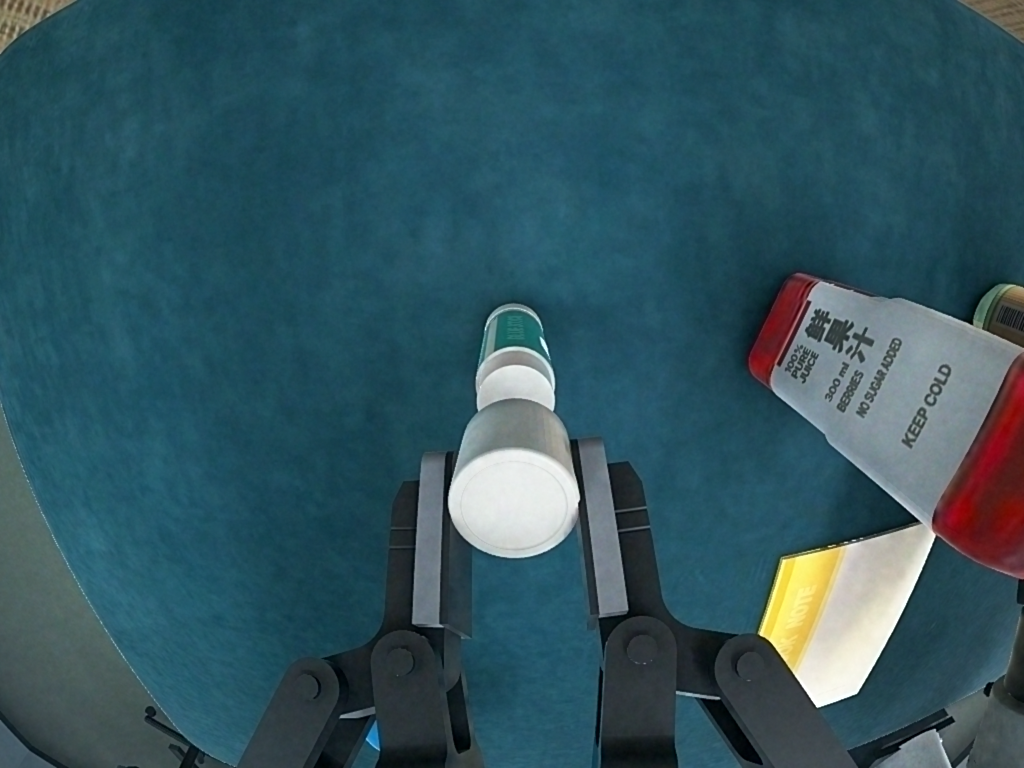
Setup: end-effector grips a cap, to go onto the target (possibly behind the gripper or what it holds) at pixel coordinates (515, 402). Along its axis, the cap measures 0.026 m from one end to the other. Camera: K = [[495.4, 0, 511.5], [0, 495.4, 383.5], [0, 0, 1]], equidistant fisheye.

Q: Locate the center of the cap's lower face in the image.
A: (515, 447)

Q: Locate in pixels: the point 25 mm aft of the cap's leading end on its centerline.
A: (513, 505)

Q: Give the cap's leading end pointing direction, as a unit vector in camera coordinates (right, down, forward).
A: [0.02, -0.32, 0.95]

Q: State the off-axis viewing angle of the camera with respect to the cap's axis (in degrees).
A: 26.4°

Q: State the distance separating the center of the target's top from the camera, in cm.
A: 13.9 cm

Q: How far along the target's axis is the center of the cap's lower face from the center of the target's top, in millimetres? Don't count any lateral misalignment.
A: 24.8 mm

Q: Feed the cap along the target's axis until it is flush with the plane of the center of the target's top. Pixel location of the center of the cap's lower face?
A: (515, 407)

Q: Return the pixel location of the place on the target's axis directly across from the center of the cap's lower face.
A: (516, 442)

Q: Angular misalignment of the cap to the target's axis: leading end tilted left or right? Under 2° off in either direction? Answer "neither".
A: neither

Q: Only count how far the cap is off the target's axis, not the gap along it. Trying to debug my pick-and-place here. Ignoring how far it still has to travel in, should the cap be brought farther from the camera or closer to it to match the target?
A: Closer

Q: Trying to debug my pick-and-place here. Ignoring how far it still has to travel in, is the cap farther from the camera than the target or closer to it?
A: Farther

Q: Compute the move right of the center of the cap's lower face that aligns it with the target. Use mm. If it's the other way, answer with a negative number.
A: +0.2
